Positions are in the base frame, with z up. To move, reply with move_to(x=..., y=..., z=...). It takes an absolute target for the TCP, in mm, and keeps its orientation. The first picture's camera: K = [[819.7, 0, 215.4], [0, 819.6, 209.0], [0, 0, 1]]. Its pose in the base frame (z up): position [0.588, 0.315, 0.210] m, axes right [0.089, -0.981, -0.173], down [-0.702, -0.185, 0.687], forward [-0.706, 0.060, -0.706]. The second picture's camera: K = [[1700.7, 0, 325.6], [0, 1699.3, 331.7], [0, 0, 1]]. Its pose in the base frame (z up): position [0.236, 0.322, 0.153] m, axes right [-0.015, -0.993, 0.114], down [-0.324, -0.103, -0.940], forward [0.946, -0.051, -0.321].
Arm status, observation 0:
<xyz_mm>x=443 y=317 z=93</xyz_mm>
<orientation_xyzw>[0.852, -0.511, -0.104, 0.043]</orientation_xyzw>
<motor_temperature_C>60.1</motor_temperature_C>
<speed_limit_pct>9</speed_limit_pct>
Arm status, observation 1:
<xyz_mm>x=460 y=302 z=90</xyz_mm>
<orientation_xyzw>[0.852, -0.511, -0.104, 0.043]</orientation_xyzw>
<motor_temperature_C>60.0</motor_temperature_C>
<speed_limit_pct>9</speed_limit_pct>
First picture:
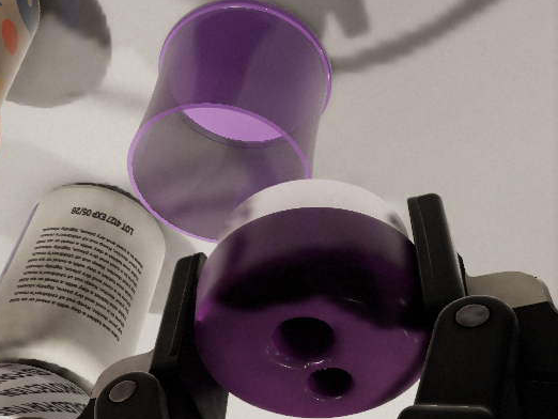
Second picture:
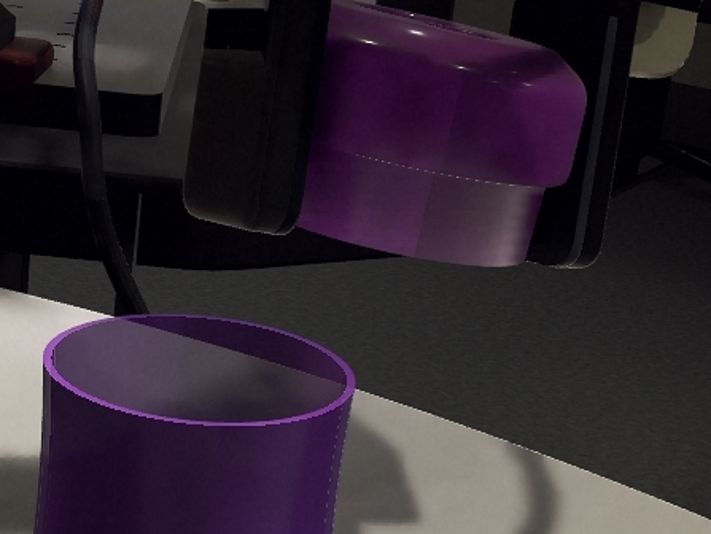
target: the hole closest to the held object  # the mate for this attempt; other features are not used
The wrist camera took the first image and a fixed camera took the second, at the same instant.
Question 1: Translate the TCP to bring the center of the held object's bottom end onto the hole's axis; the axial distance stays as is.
move_to(x=456, y=325, z=90)

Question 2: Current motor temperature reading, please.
60.0 C
